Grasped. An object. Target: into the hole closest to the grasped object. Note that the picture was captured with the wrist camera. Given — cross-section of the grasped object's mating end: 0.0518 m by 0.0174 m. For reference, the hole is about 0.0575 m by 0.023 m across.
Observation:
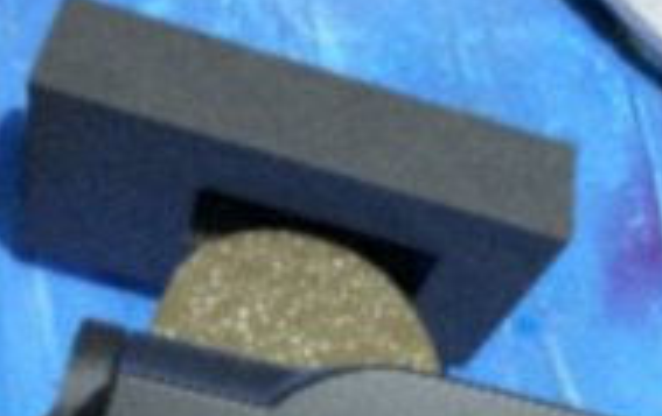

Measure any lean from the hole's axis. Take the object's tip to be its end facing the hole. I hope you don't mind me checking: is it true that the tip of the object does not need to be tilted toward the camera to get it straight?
No

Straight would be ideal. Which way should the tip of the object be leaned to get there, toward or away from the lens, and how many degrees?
Toward the lens, 4°

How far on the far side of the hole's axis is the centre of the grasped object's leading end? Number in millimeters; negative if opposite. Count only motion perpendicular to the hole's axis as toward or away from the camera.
-2

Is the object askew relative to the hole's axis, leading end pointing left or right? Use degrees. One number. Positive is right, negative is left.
0

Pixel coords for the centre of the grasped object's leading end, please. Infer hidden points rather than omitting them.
(306, 258)

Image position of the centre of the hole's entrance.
(309, 248)

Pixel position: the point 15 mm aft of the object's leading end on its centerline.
(296, 309)

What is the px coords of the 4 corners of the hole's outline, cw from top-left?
(198, 185), (443, 256), (409, 306), (183, 241)

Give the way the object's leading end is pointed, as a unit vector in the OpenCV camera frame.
[0.17, -0.78, 0.60]

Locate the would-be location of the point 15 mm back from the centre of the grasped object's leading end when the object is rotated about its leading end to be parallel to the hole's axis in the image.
(295, 312)

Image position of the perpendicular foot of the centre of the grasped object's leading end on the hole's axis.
(306, 262)

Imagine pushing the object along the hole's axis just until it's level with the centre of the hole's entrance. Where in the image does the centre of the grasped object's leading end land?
(309, 244)
